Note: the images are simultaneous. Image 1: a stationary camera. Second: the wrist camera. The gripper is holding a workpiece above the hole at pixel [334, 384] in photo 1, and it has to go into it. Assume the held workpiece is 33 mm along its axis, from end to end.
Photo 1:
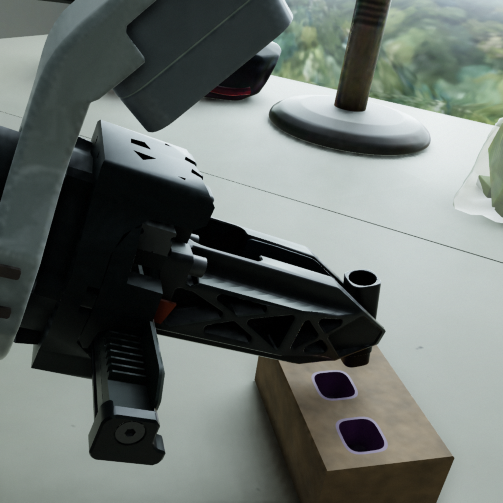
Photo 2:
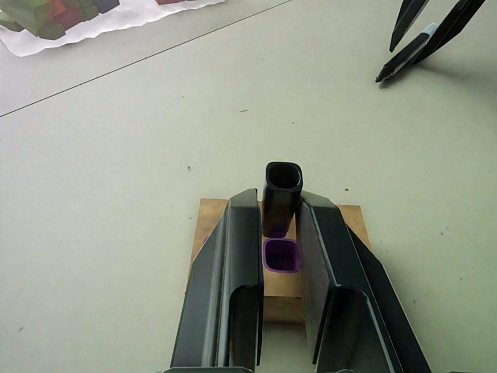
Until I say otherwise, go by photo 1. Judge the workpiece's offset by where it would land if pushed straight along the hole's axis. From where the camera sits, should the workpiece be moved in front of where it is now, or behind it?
in front

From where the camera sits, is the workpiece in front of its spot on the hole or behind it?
behind

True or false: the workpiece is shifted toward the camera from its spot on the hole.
False

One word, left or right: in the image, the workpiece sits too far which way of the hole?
right

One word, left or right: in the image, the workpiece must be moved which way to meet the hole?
left

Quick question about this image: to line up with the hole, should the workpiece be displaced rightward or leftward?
It should be displaced leftward.

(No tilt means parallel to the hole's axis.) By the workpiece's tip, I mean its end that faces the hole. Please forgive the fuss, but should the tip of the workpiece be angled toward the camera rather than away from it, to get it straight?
Yes

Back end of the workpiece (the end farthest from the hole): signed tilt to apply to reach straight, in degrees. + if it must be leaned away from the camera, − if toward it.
3°

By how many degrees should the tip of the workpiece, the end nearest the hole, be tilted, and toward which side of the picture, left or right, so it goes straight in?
6° to the left
